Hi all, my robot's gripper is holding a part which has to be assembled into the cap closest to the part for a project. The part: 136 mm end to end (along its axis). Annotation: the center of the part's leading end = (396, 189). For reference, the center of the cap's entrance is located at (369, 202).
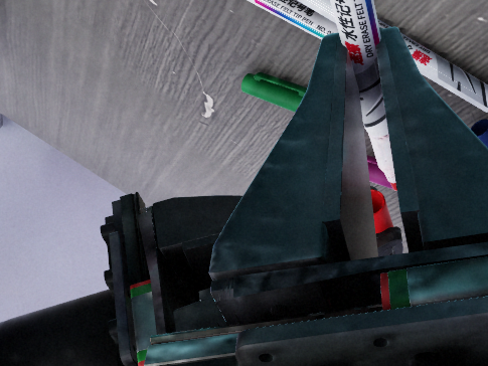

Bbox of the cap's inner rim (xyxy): [355, 190, 382, 214]
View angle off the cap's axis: 34 degrees

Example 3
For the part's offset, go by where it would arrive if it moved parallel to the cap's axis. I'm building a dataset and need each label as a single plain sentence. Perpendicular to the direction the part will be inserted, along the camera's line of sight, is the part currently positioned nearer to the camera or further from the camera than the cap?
It is positioned further from the camera.

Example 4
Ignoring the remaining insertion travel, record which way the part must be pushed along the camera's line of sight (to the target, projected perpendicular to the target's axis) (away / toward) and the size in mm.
Toward, 1.2 mm
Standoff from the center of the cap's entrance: 1.3 mm
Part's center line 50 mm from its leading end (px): (373, 92)
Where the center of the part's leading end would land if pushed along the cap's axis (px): (397, 191)

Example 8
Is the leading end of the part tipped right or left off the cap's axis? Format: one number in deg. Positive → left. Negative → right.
0
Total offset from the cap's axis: 10.0 mm
